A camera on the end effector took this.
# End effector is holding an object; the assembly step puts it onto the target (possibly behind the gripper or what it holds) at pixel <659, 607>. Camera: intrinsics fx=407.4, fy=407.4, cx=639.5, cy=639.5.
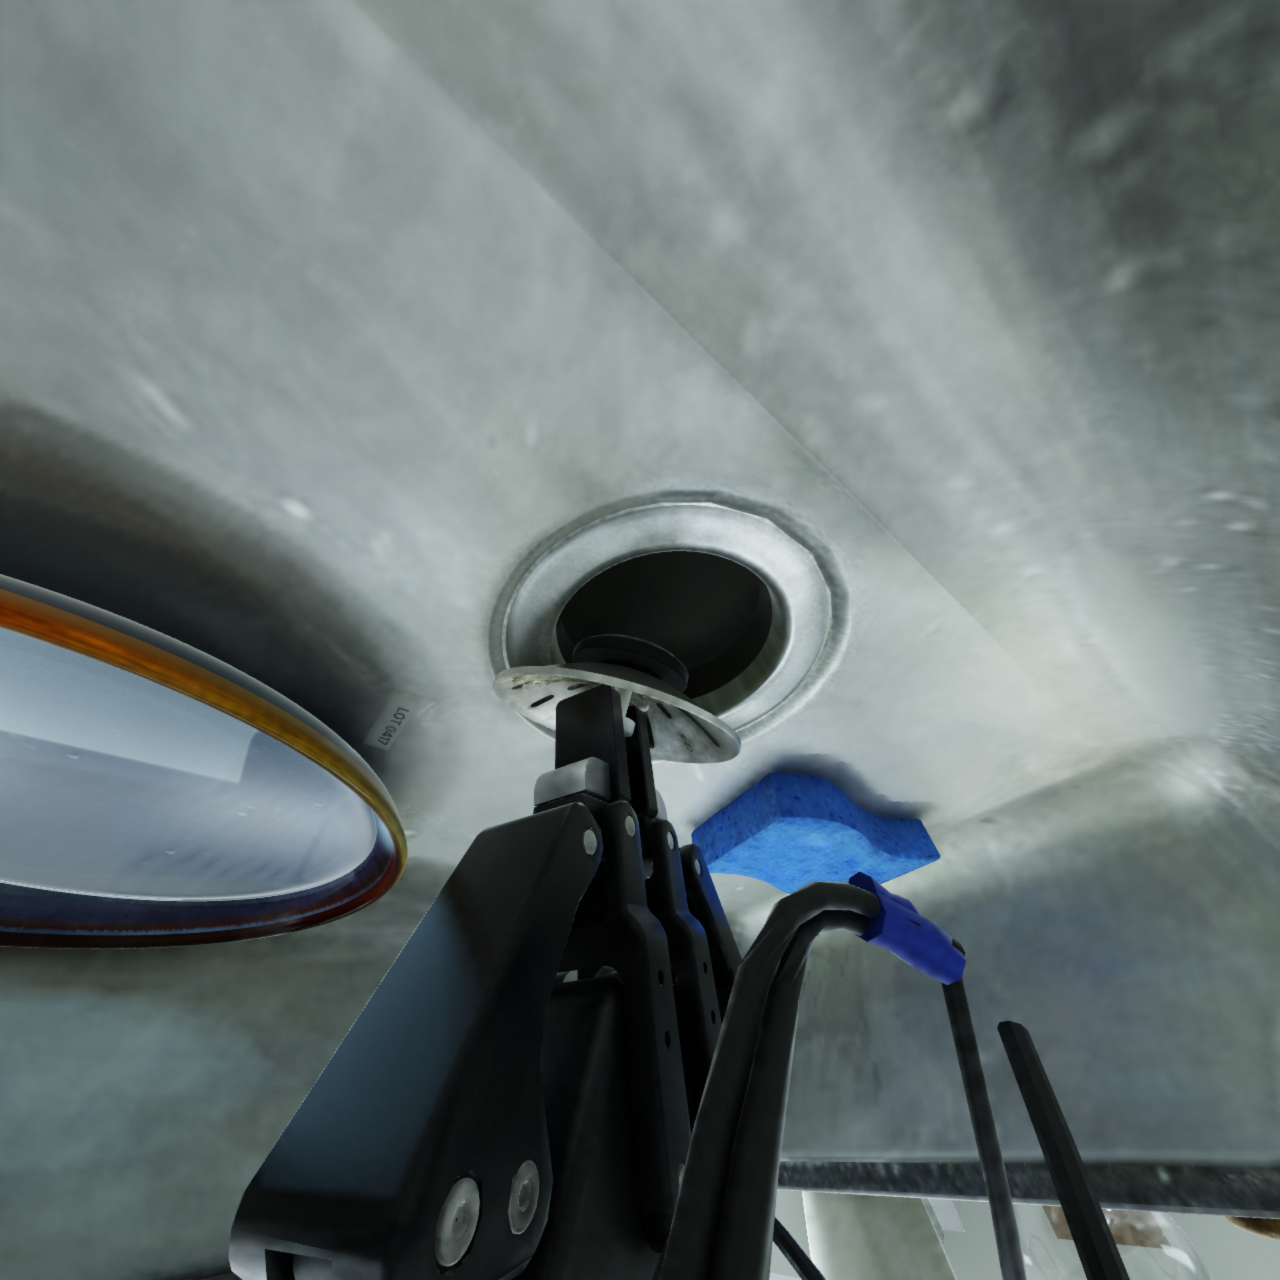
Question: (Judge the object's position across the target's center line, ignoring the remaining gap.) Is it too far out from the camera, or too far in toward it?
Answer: Too far in toward the camera, 2.2 mm.
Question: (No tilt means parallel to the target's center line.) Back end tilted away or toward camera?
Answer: away
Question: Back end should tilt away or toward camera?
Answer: toward
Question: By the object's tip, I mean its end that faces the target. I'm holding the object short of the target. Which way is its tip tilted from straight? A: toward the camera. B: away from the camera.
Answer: A
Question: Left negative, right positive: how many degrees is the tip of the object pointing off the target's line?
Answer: 20.0°
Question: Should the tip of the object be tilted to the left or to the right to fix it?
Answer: The tip should be tilted to the left.
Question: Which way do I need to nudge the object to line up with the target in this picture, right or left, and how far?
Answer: Right, 12.9 mm
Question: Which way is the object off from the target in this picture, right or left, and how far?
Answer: Left, 12.9 mm
